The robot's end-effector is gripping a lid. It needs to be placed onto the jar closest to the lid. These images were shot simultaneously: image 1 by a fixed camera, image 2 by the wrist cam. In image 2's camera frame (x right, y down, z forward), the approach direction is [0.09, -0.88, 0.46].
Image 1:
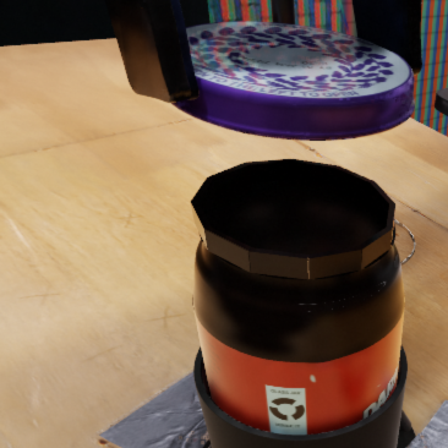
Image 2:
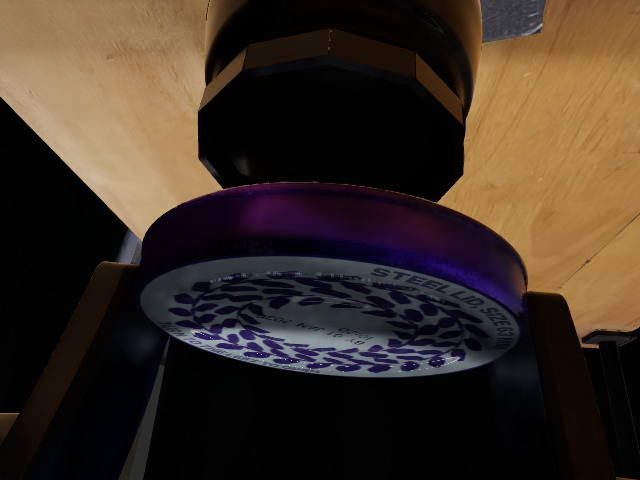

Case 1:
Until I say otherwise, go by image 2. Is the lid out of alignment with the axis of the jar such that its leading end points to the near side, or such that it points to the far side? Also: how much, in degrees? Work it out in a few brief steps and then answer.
If it were straight, the lid would be seen about 69° from end-on
It's seen about 68° from end-on
Its back end leans 69 - 68 = 1° to the near side, so its leading end points to the far side
So: 1 degree to the far side
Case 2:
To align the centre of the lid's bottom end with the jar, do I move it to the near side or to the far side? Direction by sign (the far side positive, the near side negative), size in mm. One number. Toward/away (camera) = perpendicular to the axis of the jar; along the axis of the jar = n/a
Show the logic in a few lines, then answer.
Image 2: leading end at x=329, y=288, jar at x=328, y=166
Image 1: leading end at x=294, y=91, jar at x=299, y=202
Let g be the gap along the axis, d the offset away from image 2's camera, and s the offset to the right in image 2
s ≈ 2.5 mm
In image 2 it looks 22.1 mm out along the axis: 0.8 g + 0.6 d - 0.01 s = 22.1
In image 1 it looks 29.8 mm out along the axis: 0.87 g - 0.42 d + 0.25 s = 29.8
Solving: g = 31.2 mm, d = -4.8 mm
So: 4.8
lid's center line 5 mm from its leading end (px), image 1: x=293, y=72
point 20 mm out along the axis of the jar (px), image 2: x=320, y=244
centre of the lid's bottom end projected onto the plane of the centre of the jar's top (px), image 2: x=340, y=155
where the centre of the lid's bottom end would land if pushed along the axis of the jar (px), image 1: x=298, y=194
